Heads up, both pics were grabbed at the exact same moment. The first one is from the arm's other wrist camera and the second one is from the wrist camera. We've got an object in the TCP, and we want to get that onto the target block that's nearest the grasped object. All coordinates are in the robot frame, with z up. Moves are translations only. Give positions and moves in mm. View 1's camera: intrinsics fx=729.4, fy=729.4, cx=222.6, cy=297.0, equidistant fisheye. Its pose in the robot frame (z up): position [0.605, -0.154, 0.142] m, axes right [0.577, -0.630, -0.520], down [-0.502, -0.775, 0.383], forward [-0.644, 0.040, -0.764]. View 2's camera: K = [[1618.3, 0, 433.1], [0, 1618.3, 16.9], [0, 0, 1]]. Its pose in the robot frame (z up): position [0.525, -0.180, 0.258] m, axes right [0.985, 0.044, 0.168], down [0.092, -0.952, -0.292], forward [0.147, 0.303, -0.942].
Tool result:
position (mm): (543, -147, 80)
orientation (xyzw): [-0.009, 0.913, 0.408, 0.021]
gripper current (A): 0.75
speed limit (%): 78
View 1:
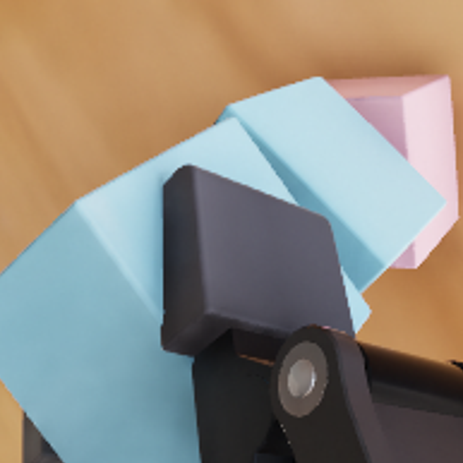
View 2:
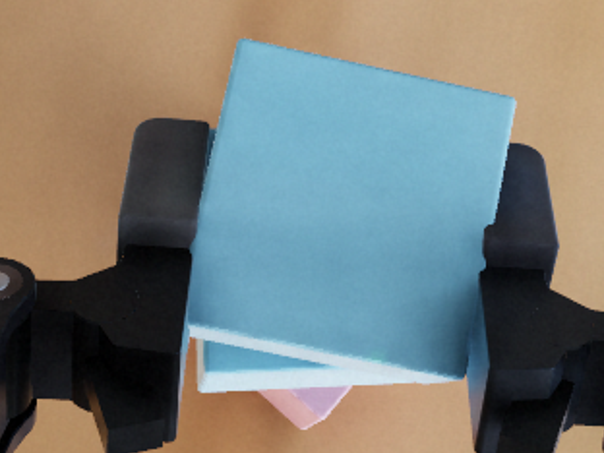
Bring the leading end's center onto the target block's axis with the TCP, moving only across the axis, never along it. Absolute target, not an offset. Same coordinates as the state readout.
(543, -147, 80)

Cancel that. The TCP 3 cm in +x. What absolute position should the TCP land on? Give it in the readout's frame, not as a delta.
(573, -147, 80)

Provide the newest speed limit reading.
78%
